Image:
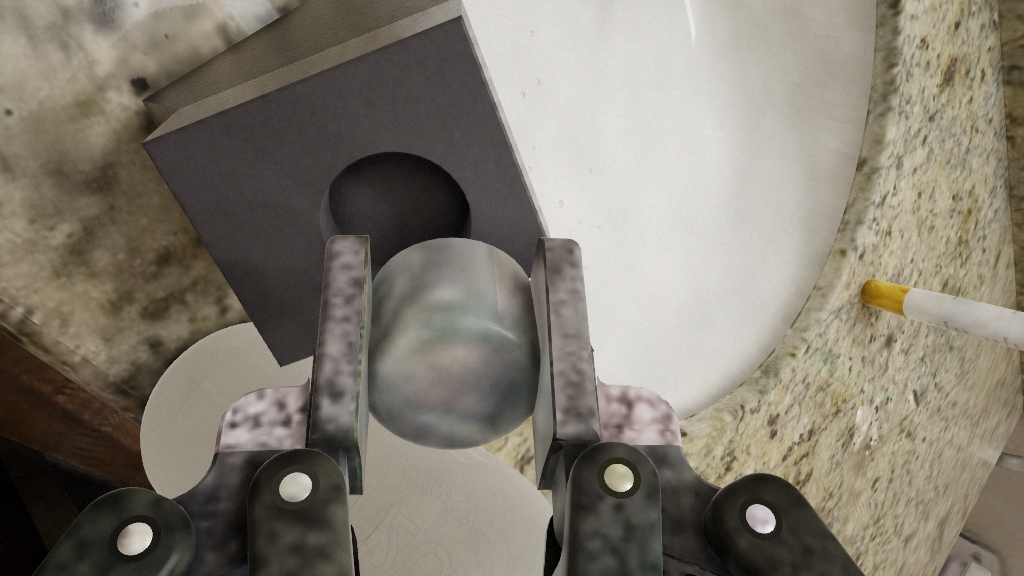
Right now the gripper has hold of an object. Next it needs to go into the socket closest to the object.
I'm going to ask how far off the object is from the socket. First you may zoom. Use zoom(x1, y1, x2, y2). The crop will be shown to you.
zoom(260, 60, 660, 460)
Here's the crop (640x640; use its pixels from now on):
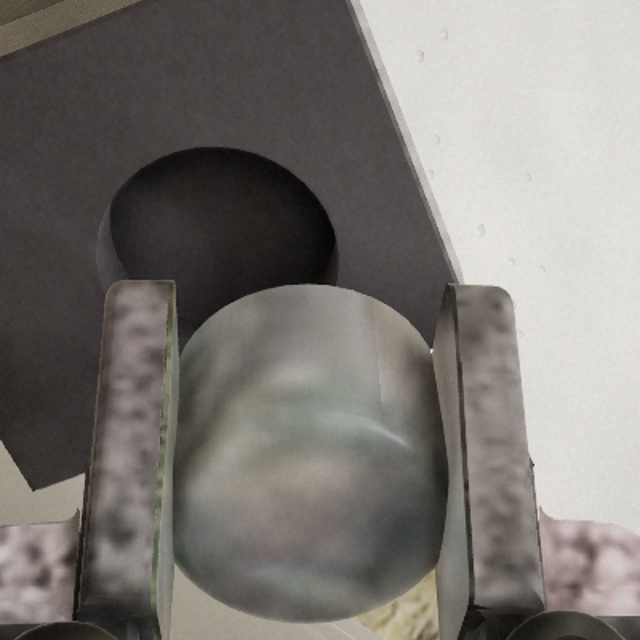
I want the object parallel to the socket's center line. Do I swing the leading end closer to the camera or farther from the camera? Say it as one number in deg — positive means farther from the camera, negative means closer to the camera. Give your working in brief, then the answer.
If it were straight, the object would be seen about 29° from end-on
It's seen about 38° from end-on
Its back end leans 38 - 29 = 9° farther from the camera, so its leading end points closer to the camera
Answer: 9
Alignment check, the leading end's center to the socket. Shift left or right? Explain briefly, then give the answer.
Leading end at [307, 395], socket at [218, 262]
Gap along the axis ≈ 34.0 mm
Pushed straight in, it lands at [306, 275]
Its miss has a component of 89.1 px right
Scale that way ≈ 7.26 px/mm
Offset = 89.1 / 7.26 = 12.3 mm
Answer: Left
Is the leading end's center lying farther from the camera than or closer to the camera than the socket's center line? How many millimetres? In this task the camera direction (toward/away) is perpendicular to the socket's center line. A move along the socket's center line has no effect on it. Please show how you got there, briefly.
Leading end at [307, 395], socket at [218, 262]
Gap along the axis ≈ 34.0 mm
Pushed straight in, it lands at [306, 275]
Its miss has a component of 5.6 px farther from the camera
Scale that way ≈ 6.61 px/mm
Offset = 5.6 / 6.61 = 0.8 mm
Answer: Farther, 0.8 mm
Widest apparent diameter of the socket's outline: 243 px
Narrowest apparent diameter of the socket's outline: 219 px
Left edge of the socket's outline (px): [95, 252]
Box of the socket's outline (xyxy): [97, 146, 338, 368]
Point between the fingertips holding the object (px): [306, 335]
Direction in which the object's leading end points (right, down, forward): [-0.07, -0.60, 0.80]
